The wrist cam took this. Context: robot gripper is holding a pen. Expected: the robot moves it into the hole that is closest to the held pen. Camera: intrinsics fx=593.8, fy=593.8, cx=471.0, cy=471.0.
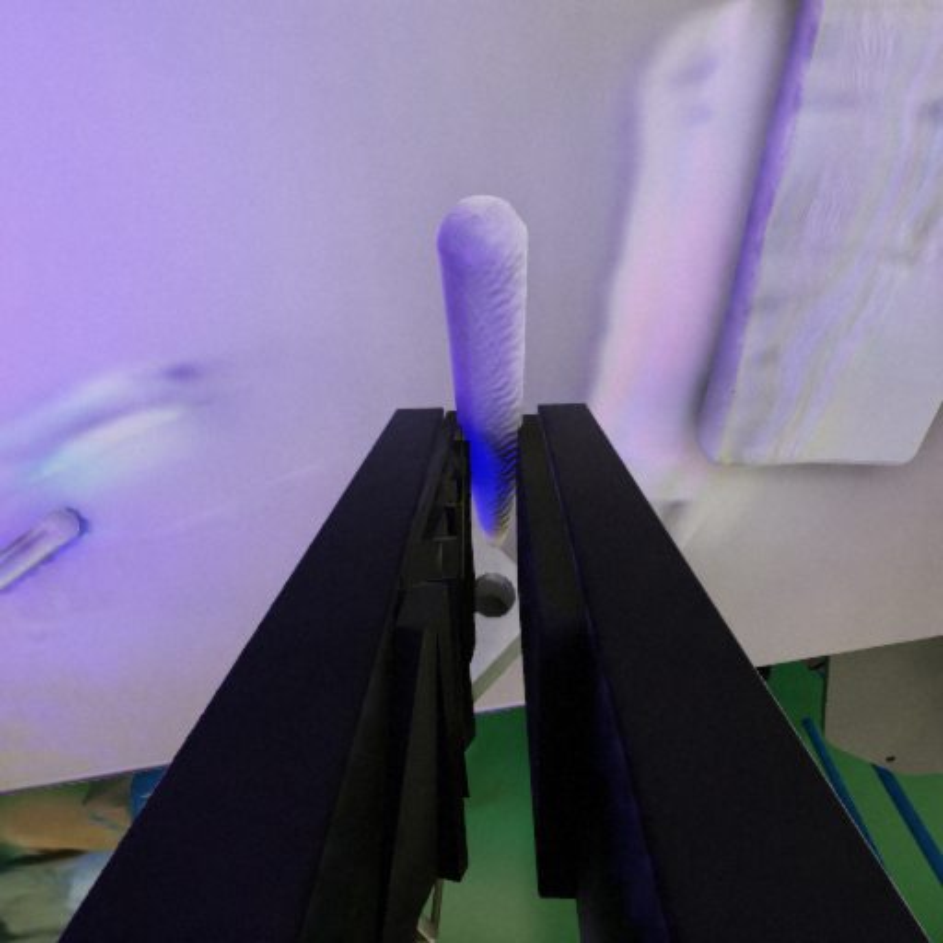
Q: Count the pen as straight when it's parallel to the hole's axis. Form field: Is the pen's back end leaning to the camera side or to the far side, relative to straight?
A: The back end leans 4° to the far side.
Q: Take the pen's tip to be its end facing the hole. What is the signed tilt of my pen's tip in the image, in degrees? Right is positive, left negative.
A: 5°
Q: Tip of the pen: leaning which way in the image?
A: Right
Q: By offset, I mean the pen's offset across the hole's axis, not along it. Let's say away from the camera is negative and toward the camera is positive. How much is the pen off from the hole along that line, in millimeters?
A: -4.7 mm
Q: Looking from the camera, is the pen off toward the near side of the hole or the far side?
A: Far side
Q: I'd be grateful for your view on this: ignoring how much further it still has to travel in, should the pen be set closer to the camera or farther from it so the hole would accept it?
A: closer
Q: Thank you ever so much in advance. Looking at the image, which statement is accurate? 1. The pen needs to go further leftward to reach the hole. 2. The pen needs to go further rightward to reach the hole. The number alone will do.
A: 2
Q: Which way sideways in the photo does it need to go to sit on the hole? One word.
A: right
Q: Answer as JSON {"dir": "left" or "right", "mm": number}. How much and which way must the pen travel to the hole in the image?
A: {"dir": "right", "mm": 1.2}
